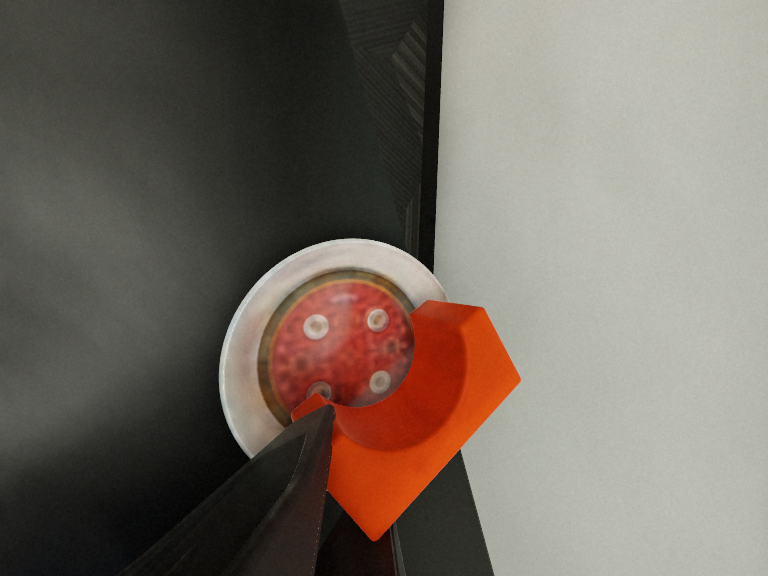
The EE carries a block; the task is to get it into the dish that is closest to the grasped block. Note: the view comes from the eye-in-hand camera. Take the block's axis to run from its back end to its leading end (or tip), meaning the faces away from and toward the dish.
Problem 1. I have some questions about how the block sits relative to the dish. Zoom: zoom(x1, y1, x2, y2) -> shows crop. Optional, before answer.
zoom(140, 116, 600, 576)
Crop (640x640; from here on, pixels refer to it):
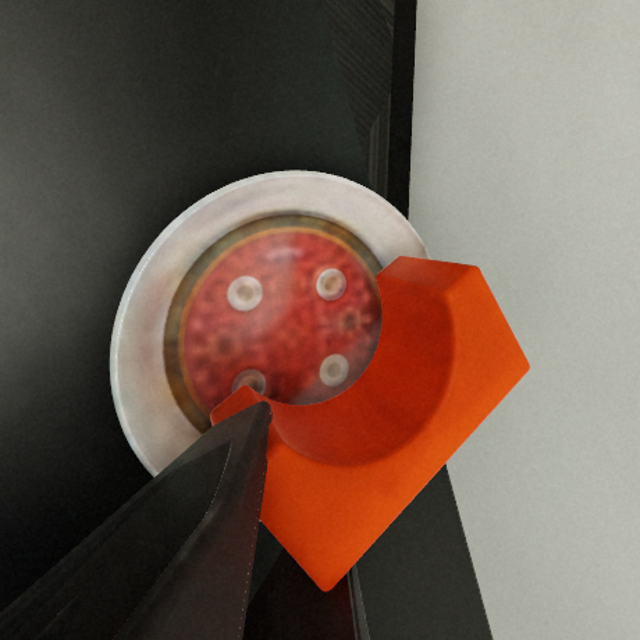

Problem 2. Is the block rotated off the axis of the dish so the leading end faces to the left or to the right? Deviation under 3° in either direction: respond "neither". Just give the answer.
neither

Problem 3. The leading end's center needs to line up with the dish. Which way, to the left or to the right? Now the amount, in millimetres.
9 mm left

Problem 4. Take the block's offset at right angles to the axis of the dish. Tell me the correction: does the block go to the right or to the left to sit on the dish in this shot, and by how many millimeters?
To the left, 9 millimeters

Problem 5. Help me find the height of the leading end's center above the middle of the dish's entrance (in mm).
3

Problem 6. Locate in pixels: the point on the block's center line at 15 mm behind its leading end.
(371, 391)

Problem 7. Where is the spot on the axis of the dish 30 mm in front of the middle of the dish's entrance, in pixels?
(365, 387)

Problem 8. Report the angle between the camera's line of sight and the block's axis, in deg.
31.7

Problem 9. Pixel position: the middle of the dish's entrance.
(306, 346)

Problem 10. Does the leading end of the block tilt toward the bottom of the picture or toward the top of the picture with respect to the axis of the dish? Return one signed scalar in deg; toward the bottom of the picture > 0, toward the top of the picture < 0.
-0.7

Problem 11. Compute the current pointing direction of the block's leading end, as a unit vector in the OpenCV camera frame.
[-0.42, -0.04, 0.91]

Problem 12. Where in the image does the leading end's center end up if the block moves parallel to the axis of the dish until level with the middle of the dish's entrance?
(337, 366)

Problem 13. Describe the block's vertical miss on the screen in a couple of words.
Too far down

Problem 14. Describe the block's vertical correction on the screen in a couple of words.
Move it up

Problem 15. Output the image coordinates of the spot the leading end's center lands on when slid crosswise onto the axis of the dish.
(310, 349)

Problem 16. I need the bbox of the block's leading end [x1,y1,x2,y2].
[206, 252, 447, 499]

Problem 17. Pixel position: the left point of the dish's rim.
(118, 370)

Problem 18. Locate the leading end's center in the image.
(342, 369)
